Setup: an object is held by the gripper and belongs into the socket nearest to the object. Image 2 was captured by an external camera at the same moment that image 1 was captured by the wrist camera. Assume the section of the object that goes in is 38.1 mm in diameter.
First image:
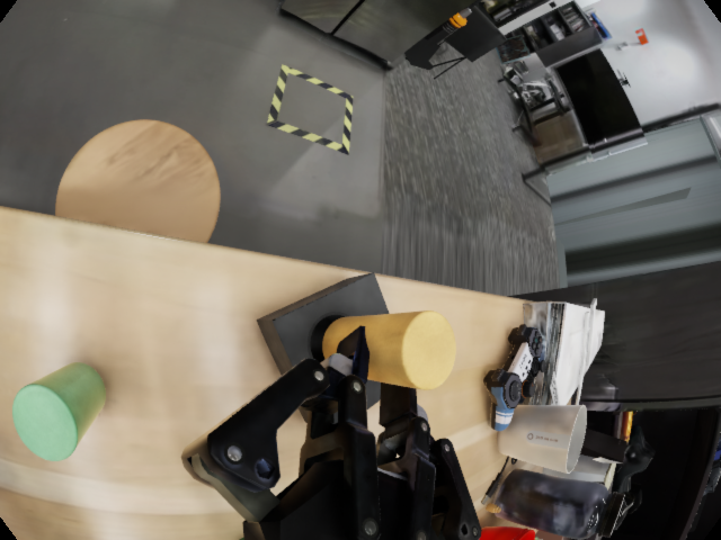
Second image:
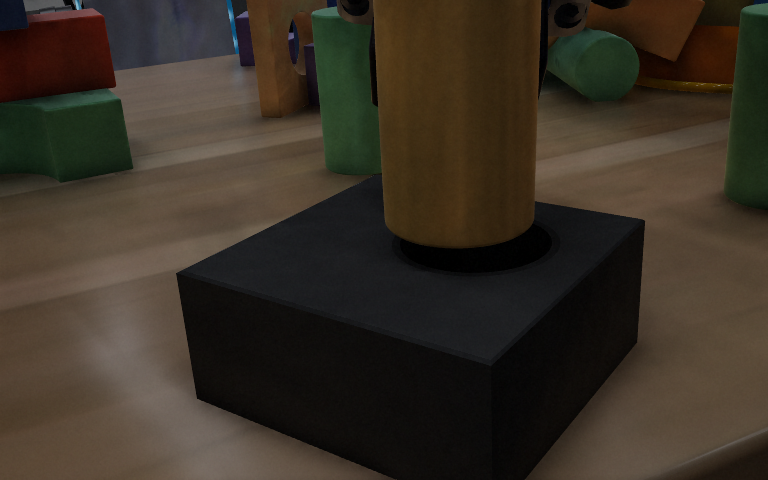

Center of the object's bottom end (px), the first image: (347, 345)
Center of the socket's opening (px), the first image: (336, 343)
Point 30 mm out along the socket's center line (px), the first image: (362, 346)
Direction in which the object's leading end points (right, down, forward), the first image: [-0.57, 0.16, 0.80]
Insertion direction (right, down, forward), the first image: [-0.57, 0.14, 0.81]
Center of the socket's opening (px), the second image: (475, 241)
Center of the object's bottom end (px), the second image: (459, 219)
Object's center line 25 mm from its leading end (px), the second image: (457, 124)
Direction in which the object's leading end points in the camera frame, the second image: [0.05, 0.92, 0.40]
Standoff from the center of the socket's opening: 6.6 mm
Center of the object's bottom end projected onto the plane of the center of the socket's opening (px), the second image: (459, 243)
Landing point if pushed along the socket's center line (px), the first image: (341, 344)
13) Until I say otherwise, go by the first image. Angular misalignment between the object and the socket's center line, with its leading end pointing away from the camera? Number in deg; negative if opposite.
0
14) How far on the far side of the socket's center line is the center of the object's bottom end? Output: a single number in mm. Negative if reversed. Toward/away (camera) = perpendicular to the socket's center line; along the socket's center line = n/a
4.3
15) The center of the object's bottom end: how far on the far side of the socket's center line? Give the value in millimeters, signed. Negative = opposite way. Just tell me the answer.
4.3
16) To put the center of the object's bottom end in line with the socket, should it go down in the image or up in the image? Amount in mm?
0.4 mm up
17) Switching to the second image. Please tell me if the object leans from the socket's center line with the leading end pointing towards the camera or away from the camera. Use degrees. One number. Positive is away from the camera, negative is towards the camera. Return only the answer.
1
